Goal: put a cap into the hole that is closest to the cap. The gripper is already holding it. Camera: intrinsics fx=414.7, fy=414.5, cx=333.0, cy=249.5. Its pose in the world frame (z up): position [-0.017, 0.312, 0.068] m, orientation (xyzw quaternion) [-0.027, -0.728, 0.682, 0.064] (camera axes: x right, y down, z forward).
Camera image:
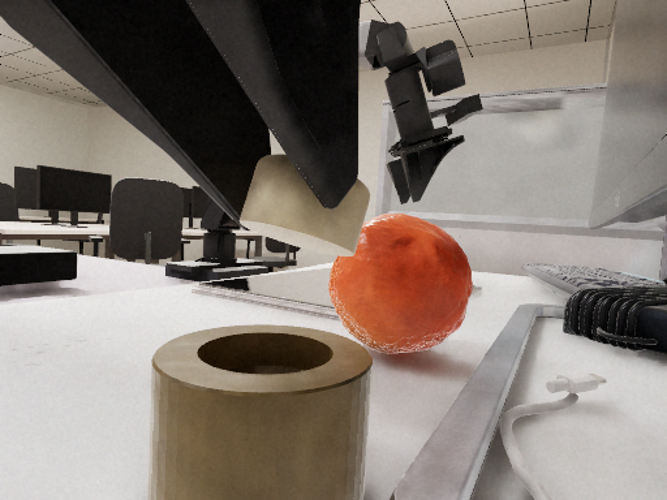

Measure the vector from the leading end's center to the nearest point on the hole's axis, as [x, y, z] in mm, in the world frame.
[6.3, -3.3, 0.0]

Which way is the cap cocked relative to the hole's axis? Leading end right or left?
Left

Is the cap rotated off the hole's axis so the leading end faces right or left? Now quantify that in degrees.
13 degrees left

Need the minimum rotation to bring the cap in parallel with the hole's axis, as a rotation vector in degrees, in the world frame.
[-9, 14, 0]

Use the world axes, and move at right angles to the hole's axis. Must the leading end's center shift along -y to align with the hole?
Yes

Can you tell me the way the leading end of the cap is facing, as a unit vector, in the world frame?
[0.23, 0.15, -0.96]

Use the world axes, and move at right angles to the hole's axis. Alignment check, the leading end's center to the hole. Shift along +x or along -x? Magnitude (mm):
6.3 mm +x

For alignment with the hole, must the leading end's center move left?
Yes

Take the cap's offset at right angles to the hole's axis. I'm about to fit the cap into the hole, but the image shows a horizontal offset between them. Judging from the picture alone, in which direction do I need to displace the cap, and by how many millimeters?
Left, 6.3 mm.

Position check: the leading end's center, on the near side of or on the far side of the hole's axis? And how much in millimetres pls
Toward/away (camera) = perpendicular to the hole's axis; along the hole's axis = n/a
3.2 mm to the near side

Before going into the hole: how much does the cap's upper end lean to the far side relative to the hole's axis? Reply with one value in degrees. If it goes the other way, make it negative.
9

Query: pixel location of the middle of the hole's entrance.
(266, 350)

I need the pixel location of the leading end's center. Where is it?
(297, 239)

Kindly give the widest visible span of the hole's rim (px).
135

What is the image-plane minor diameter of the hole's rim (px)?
42

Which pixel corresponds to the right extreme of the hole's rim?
(332, 351)

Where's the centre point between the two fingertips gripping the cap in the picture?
(297, 207)

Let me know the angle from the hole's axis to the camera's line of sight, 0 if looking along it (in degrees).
73

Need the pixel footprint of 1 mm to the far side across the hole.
1.2

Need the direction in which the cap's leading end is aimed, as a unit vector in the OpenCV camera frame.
[-0.27, 0.96, -0.12]

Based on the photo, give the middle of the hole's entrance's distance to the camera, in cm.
11.3 cm

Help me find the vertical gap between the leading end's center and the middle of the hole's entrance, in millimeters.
29.5

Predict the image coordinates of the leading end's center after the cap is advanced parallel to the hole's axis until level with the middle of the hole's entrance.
(291, 354)
